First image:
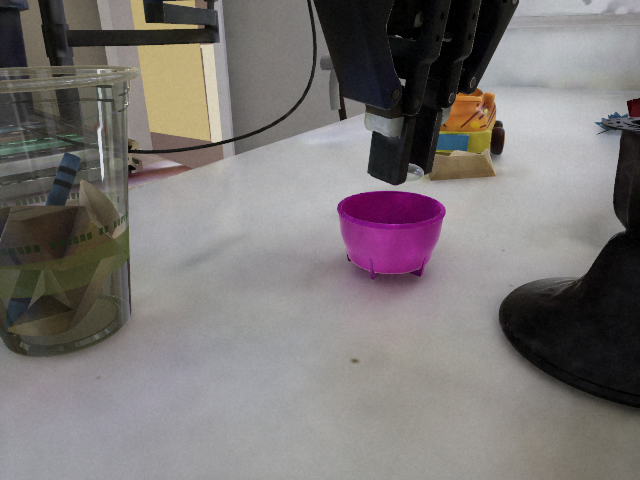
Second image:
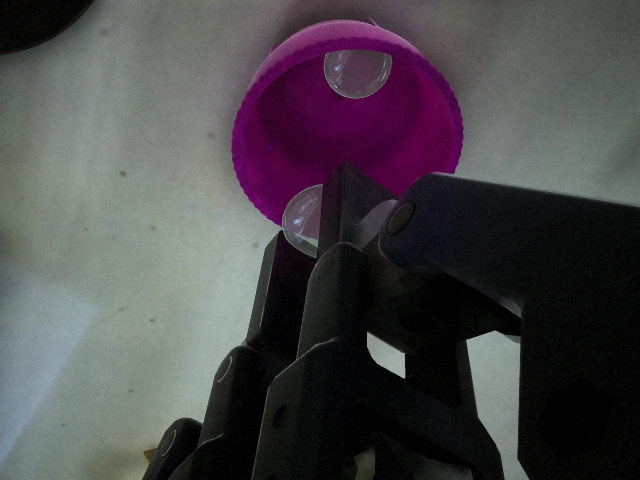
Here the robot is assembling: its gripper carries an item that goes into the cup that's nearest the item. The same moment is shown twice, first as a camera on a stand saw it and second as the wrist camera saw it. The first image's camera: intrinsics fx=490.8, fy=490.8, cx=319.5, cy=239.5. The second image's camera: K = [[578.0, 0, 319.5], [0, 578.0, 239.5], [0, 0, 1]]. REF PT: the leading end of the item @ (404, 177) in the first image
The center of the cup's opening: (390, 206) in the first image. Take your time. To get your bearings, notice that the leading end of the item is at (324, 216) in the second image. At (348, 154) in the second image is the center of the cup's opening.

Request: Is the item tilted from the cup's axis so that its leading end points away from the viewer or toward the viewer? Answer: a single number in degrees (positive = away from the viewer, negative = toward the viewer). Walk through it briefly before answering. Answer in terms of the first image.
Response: If it were straight, the item would be seen about 74° from end-on
It's seen about 74° from end-on
Its back end leans 74 - 74 = 0°
=> 0
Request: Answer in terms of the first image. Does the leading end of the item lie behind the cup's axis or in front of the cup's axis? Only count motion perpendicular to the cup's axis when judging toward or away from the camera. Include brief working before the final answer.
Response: The first image: leading end at (404, 177), cup at (390, 206)
The second image: leading end at (324, 216), cup at (348, 154)
Let g be the gap along the axis, d the offset away from the first image's camera, and s the offset to the right in the first image
s ≈ 6.7 mm
In the first image it looks 16.1 mm out along the axis: 0.95 g + 0.32 d = 16.1
In the second image it looks 13.7 mm out along the axis: 0.54 g + 0.82 d - 0.17 s = 13.7
Solving: g = 13.9 mm, d = 8.9 mm
=> Behind
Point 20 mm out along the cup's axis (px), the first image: (392, 170)
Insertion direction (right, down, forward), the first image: [0.02, 0.92, 0.39]
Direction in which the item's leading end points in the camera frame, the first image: [0.01, 0.92, 0.39]
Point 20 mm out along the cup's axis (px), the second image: (357, 201)
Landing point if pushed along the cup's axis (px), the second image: (321, 183)
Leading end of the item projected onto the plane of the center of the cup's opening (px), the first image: (403, 201)
